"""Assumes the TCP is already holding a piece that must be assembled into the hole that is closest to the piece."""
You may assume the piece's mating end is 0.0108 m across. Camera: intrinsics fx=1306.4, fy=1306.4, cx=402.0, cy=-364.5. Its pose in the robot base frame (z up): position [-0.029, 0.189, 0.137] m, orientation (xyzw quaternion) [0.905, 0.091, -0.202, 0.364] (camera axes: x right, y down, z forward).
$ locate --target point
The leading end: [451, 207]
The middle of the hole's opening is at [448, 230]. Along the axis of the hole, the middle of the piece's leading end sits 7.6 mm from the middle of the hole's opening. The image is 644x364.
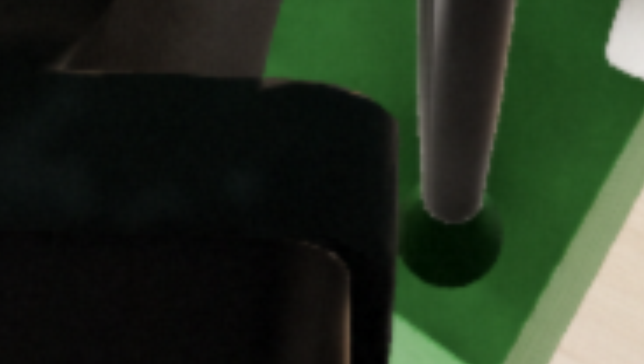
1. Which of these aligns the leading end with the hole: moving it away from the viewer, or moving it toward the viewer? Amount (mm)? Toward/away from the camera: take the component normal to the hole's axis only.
0.3 mm away
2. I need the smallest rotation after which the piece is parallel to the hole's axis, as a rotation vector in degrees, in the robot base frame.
[17, 0, -7]
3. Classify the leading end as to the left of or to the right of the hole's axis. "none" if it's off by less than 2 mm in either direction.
none
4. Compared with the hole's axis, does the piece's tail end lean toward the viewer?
no
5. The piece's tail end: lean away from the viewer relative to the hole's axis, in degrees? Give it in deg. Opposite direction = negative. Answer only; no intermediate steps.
18
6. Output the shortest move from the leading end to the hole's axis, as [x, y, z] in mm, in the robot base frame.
[-0.2, 0.0, -0.3]
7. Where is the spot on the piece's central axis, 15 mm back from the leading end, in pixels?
[458, 112]
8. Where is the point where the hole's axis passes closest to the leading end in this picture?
[451, 204]
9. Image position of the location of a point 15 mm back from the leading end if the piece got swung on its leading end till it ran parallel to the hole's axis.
[457, 150]
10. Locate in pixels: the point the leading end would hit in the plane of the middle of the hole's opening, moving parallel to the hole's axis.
[448, 233]
